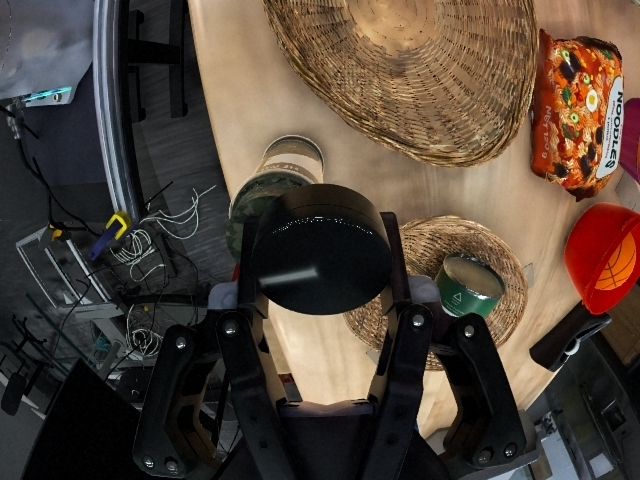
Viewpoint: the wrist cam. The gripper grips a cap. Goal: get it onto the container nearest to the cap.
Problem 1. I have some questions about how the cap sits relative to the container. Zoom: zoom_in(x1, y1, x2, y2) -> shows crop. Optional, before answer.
zoom_in(200, 110, 490, 400)
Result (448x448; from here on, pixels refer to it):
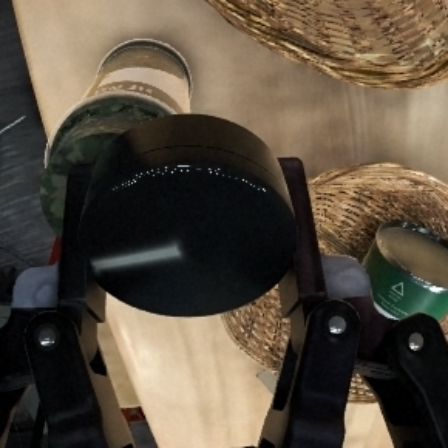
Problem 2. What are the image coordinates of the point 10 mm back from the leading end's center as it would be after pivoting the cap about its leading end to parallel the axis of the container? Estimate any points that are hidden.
(188, 221)
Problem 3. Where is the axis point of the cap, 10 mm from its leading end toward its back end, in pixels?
(187, 226)
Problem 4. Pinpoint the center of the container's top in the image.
(113, 203)
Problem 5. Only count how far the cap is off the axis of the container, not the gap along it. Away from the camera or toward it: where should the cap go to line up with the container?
Away from it
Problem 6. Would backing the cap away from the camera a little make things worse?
No
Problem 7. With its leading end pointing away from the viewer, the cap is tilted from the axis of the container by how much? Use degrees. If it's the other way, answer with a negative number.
-9
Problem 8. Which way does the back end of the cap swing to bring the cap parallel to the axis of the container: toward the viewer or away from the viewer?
toward
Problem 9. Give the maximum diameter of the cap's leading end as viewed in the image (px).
195
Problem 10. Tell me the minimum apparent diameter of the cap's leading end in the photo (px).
151
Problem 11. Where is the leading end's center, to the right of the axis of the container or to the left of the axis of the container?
right
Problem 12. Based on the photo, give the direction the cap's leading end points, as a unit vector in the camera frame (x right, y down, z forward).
[0.00, -0.64, 0.77]
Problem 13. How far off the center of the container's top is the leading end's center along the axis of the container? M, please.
0.0055 m
